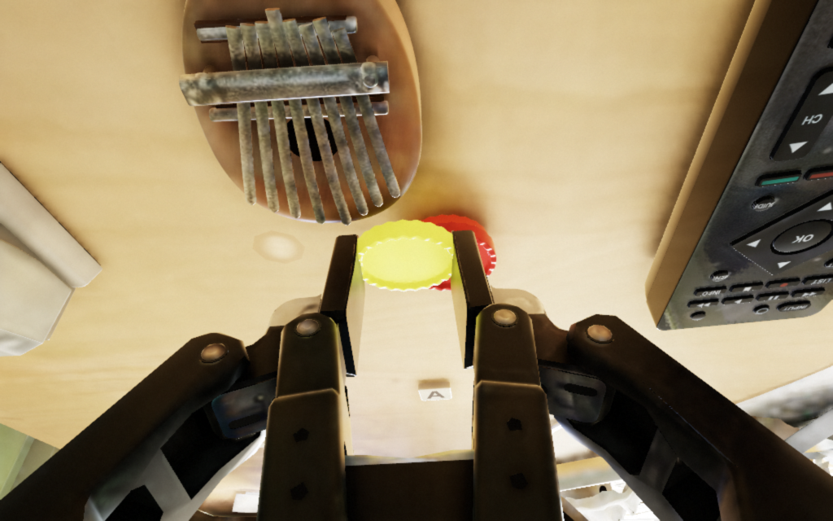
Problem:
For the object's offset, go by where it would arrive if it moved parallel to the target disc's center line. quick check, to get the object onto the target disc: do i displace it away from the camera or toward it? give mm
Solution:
away from the camera, 15.9 mm

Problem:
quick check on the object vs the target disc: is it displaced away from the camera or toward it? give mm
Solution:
toward the camera, 15.9 mm

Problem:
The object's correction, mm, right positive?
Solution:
13.8 mm

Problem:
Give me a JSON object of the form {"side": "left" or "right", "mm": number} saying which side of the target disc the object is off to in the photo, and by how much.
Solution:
{"side": "left", "mm": 13.8}

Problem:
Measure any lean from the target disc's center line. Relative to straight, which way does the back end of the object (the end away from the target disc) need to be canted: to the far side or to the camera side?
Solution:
Camera side
